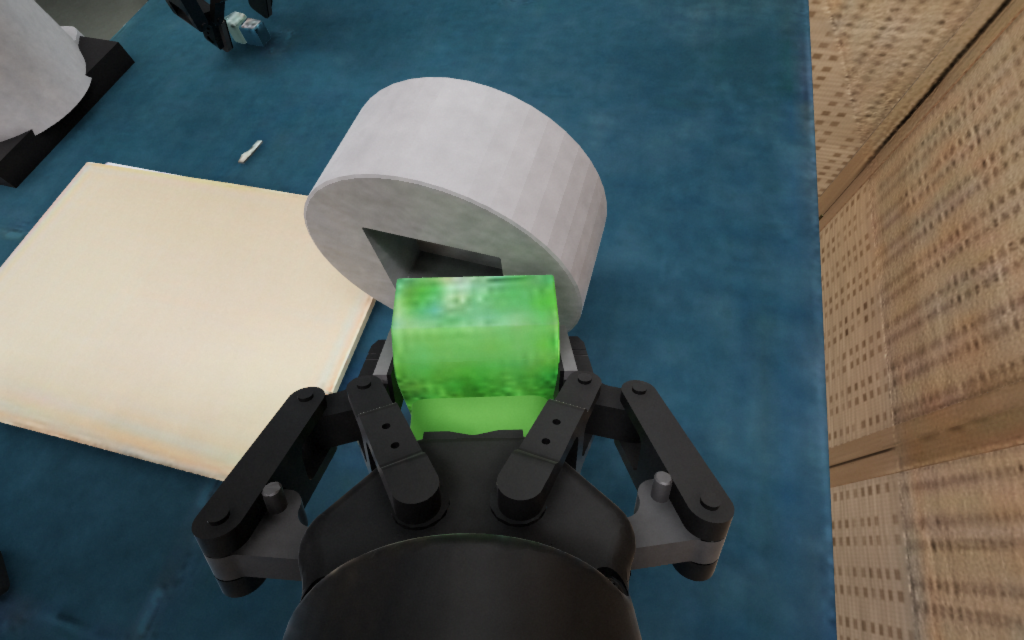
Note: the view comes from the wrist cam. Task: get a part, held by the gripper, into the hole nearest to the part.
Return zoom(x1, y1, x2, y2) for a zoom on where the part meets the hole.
zoom(210, 60, 720, 570)
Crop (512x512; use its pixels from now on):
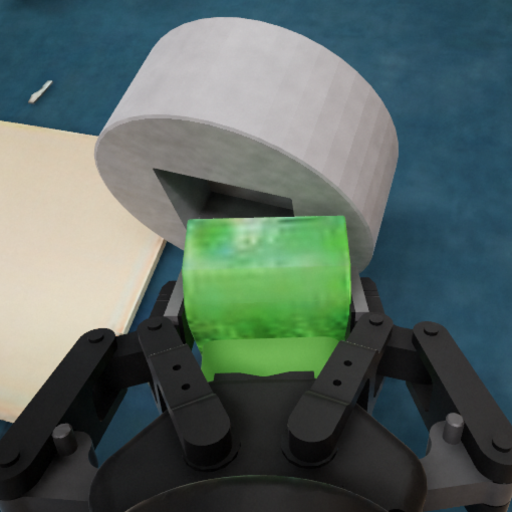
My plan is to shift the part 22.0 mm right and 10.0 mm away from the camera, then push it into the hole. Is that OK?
Not yet. That move goes the wrong way. Swing the part's back end 16° left and 13° away from the camera, pivoting on its leading end. Roll it 3° counterclockwise, as seen from its back end. Shift the part 22.0 mm left and 10.0 mm away from the camera. Then push it straight in.
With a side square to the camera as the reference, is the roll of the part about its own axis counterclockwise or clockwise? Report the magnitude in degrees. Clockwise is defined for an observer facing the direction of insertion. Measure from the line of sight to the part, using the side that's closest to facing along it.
3° counterclockwise
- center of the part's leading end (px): (270, 258)
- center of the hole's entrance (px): (233, 220)
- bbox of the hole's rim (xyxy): [151, 167, 300, 264]
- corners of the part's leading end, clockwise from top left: (187, 218), (345, 214), (335, 289), (210, 293)
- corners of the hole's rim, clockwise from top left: (151, 167), (291, 198), (300, 264), (190, 237)
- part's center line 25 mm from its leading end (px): (270, 307)
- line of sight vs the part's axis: 56°
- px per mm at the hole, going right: 2.1
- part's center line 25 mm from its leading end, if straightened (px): (251, 308)
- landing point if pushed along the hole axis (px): (280, 229)
